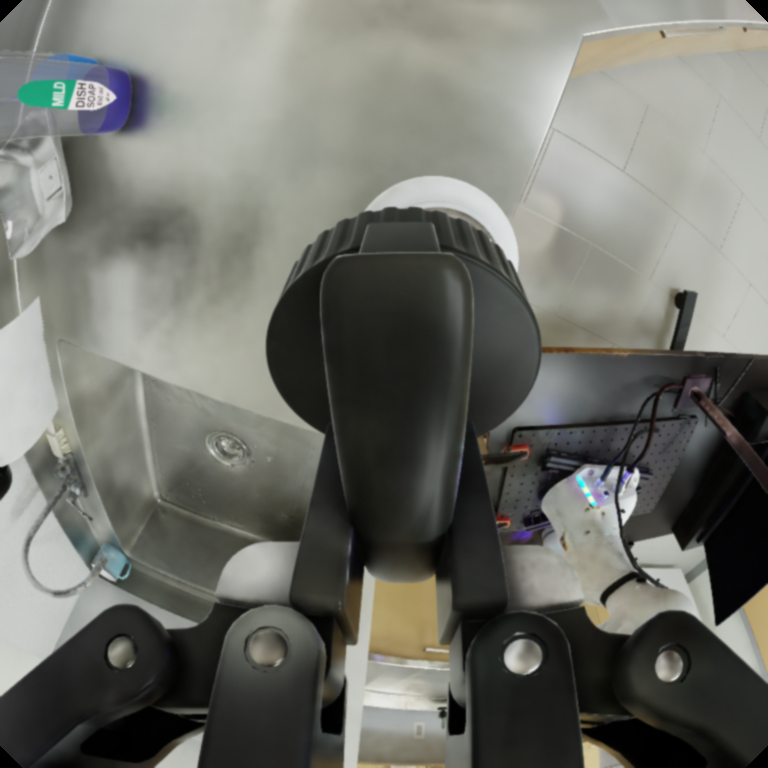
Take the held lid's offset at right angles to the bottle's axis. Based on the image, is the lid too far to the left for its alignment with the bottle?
Yes
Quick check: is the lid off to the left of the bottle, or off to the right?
It's off to the left.
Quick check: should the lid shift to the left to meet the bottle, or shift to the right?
It should shift to the right.
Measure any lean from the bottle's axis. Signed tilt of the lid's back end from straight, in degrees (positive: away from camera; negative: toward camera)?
+12.8°
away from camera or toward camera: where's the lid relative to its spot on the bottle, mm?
toward camera, 5 mm
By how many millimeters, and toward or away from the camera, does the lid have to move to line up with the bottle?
5 mm away from the camera.
